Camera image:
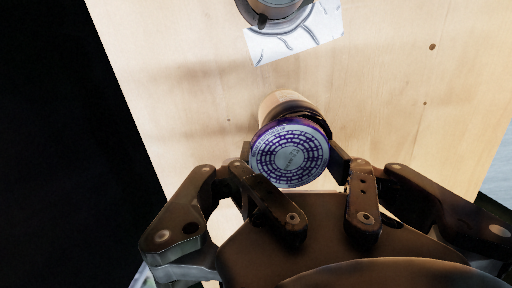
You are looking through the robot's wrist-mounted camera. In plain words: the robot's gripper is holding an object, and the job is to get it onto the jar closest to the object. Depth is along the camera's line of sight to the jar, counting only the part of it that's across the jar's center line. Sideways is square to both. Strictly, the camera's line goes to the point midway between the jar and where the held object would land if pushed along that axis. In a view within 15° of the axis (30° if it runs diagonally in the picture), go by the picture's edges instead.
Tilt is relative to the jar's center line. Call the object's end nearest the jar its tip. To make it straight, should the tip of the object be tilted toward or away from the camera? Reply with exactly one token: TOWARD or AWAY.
AWAY
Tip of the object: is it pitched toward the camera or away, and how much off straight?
Toward, 7°
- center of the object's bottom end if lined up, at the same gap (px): (303, 151)
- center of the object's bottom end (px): (287, 153)
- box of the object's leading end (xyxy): [248, 116, 328, 182]
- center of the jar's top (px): (300, 146)
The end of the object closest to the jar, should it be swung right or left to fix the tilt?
It should be swung left.
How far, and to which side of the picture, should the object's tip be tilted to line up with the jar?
3° to the left
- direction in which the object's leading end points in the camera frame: [0.00, -0.52, 0.85]
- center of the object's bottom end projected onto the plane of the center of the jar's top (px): (285, 147)
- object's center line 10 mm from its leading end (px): (289, 160)
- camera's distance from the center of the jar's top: 17.0 cm
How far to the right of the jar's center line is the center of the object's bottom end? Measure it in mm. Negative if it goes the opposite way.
-12.2
